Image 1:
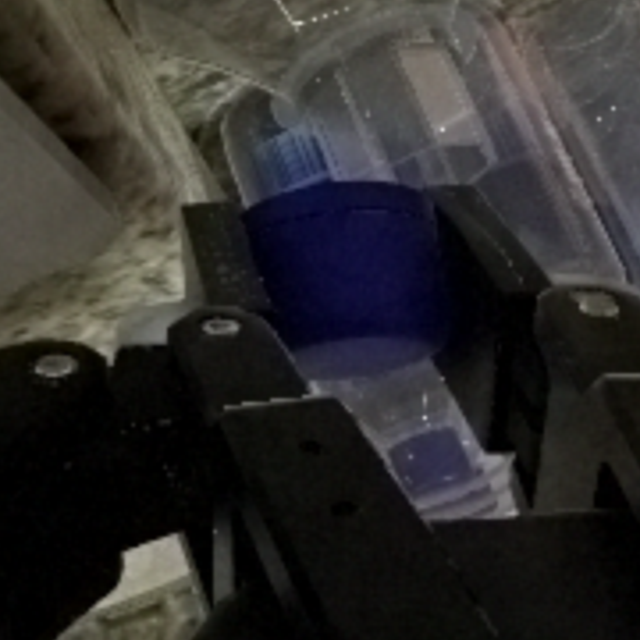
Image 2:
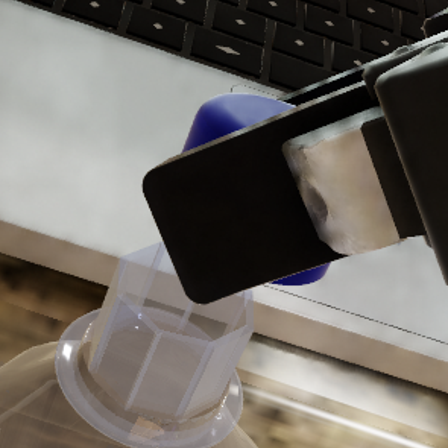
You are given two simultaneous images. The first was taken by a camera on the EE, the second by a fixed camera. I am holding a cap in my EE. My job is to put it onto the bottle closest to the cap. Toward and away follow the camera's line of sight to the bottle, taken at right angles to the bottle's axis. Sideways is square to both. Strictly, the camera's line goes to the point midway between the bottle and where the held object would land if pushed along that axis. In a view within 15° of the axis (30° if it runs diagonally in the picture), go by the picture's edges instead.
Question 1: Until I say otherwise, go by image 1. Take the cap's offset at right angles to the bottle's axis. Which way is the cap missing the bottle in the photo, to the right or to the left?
It's missing it to the left.

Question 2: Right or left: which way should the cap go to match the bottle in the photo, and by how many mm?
Right, 14.2 mm

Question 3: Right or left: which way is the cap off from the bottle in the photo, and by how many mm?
Left, 14.2 mm

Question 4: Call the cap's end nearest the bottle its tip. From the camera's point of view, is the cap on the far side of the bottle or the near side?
The near side

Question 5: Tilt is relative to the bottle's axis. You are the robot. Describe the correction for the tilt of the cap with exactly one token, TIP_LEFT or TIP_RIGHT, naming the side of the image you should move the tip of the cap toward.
TIP_LEFT

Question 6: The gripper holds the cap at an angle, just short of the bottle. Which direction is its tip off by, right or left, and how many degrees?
Right, 12.7 degrees
